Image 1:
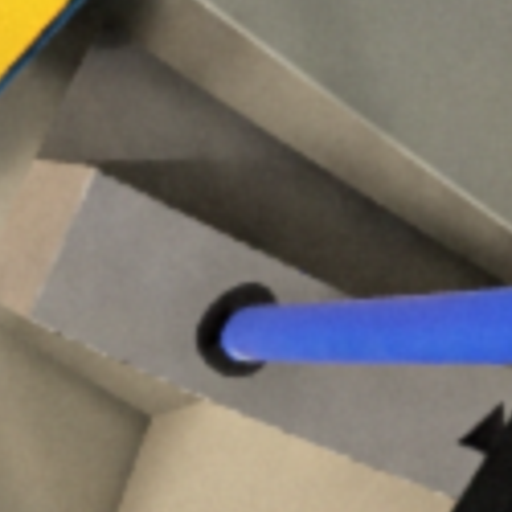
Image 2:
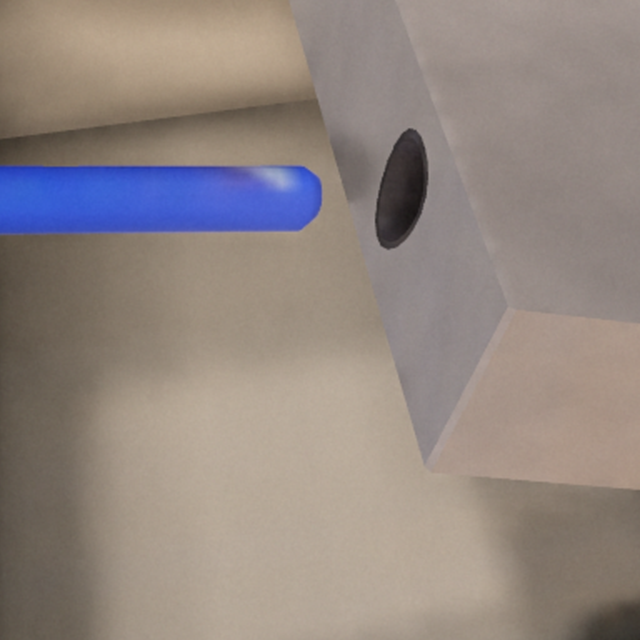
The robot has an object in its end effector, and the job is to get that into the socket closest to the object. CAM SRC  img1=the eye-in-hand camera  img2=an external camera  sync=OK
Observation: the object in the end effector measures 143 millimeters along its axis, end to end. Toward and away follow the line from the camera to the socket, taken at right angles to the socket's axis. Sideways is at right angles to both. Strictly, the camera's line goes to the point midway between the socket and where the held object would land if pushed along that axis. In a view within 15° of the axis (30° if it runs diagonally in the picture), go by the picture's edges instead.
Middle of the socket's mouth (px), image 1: (240, 328)
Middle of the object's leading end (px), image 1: (239, 333)
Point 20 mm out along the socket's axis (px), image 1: (296, 347)
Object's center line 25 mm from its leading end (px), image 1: (318, 332)
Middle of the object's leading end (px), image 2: (319, 199)
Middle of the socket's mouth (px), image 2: (400, 194)
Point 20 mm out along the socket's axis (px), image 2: (220, 170)
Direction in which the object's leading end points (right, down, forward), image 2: [0.97, -0.01, 0.23]
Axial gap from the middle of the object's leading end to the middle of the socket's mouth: 1.0 cm
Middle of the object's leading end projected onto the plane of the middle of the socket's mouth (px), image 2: (412, 211)
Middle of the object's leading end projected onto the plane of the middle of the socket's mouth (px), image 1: (213, 324)
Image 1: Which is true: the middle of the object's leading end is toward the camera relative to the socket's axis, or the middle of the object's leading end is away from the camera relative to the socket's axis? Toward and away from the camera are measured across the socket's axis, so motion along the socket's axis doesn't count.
Toward
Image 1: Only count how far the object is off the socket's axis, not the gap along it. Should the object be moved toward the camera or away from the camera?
away from the camera
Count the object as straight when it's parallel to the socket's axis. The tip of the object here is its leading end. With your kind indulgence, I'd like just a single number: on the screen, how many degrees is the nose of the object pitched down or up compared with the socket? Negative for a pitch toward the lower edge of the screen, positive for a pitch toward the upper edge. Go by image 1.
-8°
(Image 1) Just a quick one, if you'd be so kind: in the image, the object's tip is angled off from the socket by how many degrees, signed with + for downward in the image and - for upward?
+8°
